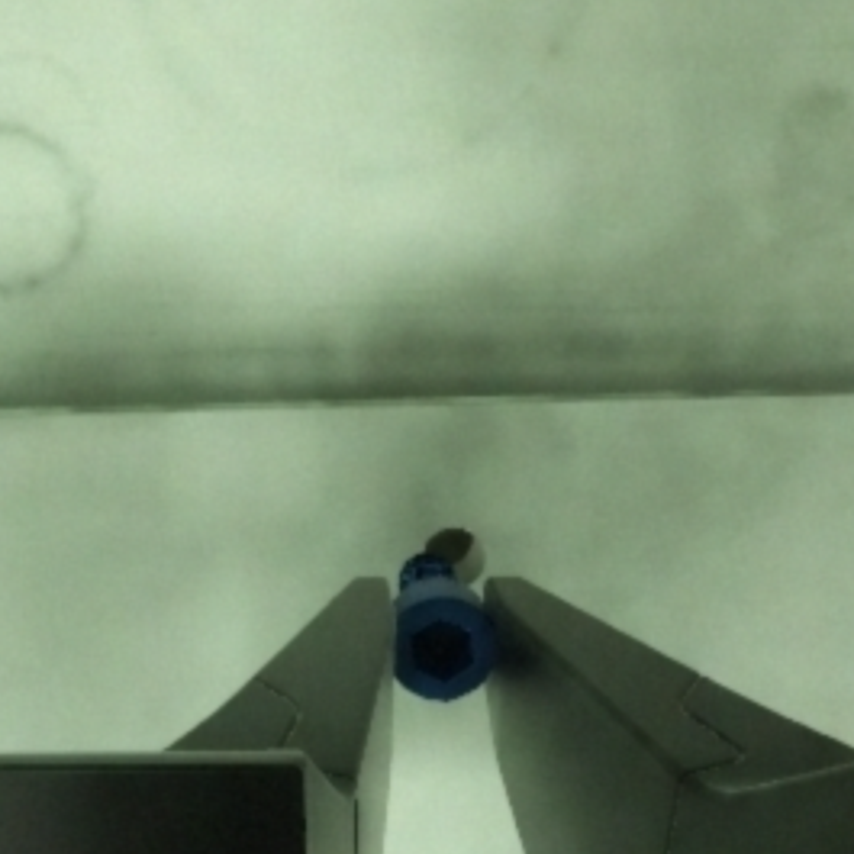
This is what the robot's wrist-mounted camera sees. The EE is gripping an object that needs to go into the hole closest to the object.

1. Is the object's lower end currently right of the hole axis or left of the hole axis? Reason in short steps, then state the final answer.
Leading end at (426, 578), hole at (454, 558)
Gap along the axis ≈ 4.1 mm
Pushed straight in, it lands at (424, 571)
Its miss has a component of 29.3 px left
Scale that way ≈ 7.02 px/mm
Offset = 29.3 / 7.02 = 4.2 mm
Answer: Left

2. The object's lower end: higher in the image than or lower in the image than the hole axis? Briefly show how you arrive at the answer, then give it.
Leading end at (426, 578), hole at (454, 558)
Gap along the axis ≈ 4.1 mm
Pushed straight in, it lands at (424, 571)
Its miss has a component of 13.4 px down in the image
Scale that way ≈ 6.83 px/mm
Offset = 13.4 / 6.83 = 2.0 mm
Answer: Lower

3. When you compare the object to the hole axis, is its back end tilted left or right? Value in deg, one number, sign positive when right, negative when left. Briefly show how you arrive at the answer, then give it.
Leading end at (426, 578)
20 mm back along its center line: (437, 626)
If it were straight, that would be at (440, 621)
The difference has a component of 3.7 px left
At about 8.49 px/mm, that's 3.7 / 8.49 = 0.4 mm
Its back end leans asin(0.4 / 20) = 1° that way, so its leading end points right
Answer: -1
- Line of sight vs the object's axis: 17°
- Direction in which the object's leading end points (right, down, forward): [0.02, -0.26, 0.96]
